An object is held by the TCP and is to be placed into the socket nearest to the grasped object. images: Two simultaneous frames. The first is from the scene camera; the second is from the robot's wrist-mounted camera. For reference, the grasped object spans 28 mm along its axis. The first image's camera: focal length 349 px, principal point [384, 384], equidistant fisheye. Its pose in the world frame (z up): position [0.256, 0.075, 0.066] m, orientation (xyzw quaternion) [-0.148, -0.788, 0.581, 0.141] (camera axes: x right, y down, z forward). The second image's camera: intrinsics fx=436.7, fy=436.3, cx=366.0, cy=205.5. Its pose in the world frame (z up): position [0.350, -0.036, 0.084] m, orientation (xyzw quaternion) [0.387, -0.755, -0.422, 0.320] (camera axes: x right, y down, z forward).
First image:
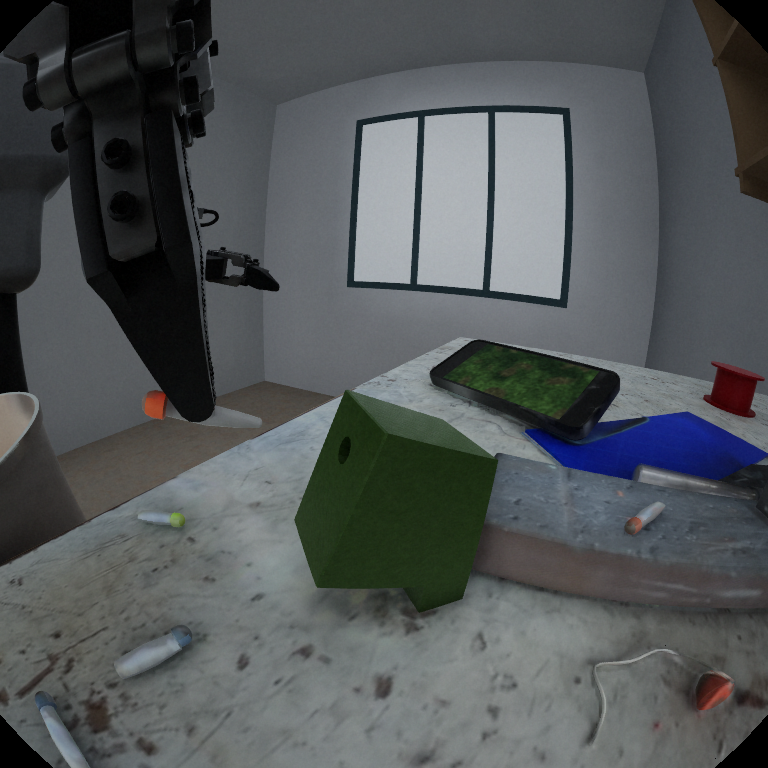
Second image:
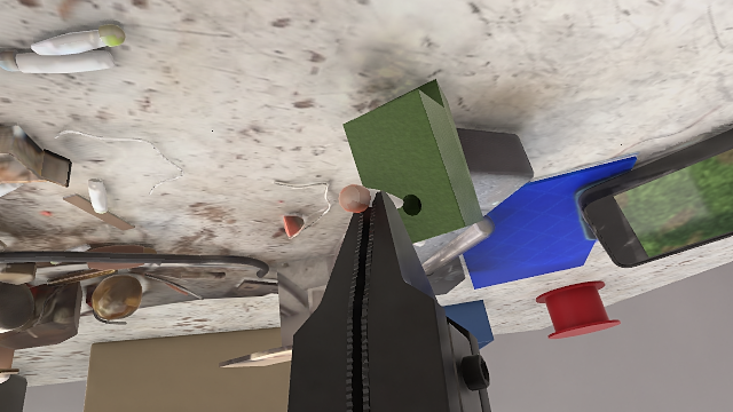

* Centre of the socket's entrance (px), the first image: [344, 450]
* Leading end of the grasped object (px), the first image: [261, 423]
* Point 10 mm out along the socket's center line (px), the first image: [305, 441]
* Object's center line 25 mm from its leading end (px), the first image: [153, 404]
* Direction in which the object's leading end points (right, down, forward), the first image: [0.87, 0.18, 0.47]
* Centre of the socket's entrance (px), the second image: [411, 205]
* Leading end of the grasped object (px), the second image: [398, 204]
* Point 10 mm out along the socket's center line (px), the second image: [400, 206]
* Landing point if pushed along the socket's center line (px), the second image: [421, 202]
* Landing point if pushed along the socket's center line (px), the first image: [340, 443]
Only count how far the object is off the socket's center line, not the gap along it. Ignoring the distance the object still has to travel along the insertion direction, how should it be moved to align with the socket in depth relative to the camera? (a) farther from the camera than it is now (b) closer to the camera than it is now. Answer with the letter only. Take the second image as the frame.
a
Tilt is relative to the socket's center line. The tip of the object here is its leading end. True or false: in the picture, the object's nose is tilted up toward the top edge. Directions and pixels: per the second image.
False
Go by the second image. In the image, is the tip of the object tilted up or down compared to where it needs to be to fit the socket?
down
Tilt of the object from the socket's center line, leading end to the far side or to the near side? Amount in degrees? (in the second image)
Near side, 2°
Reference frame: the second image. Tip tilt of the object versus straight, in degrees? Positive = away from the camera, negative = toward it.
-2°
